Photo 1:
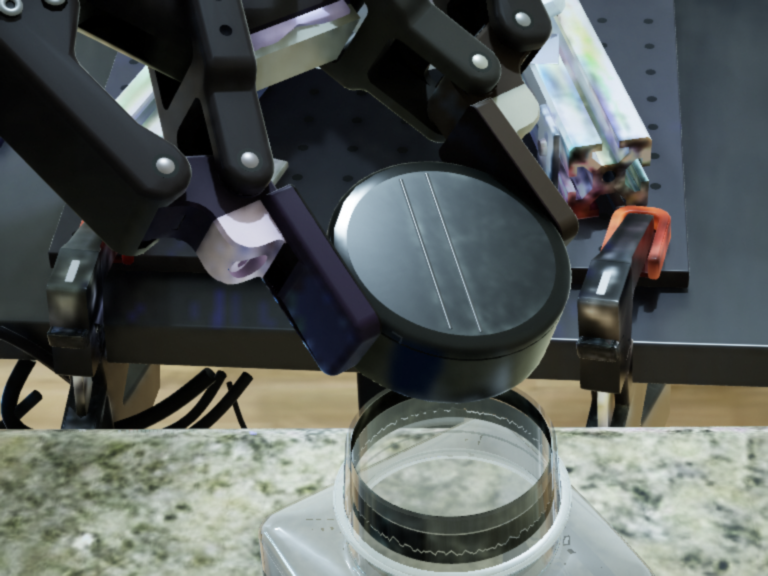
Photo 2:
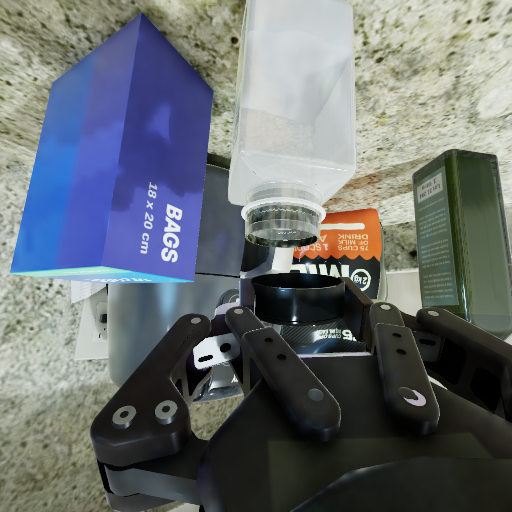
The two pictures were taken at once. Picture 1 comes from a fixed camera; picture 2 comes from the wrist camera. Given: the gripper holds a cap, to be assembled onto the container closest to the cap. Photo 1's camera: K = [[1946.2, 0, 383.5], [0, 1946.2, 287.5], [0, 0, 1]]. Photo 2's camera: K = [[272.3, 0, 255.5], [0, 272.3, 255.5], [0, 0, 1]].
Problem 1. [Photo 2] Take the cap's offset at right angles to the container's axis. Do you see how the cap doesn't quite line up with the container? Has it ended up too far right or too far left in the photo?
It's ended up too far right.

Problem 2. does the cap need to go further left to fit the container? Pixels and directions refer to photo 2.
yes

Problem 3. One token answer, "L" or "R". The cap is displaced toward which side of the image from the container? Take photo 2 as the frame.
R

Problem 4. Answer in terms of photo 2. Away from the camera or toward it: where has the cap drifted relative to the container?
Toward it

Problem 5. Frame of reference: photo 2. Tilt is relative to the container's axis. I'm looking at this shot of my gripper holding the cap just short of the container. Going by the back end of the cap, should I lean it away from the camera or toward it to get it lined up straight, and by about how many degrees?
Toward the camera, 17.4°
